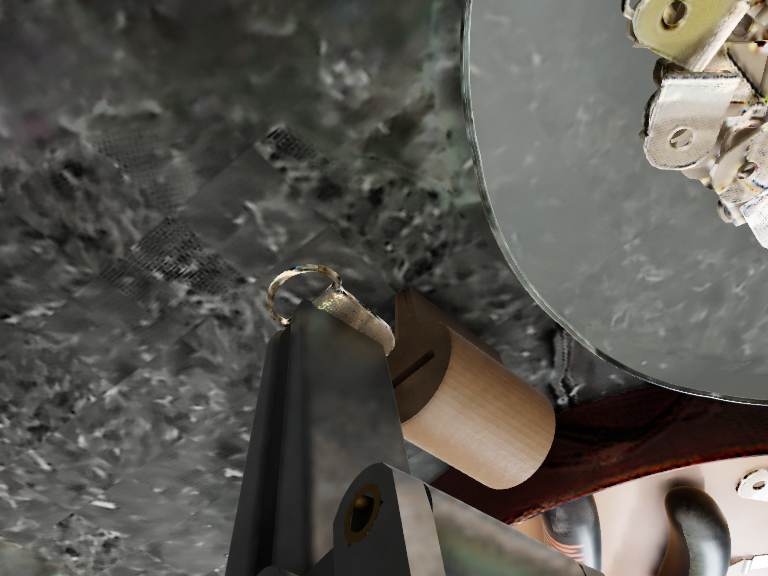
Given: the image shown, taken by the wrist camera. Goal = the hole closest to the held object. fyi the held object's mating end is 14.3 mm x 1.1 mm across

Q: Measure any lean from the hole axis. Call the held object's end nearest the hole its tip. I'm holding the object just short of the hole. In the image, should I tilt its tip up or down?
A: Up
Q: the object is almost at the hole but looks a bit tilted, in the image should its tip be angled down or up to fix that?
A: its tip should be angled up.
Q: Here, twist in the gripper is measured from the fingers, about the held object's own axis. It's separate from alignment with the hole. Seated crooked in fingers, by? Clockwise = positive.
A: +7°
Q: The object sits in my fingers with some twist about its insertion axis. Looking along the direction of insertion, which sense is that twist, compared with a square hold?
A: Clockwise
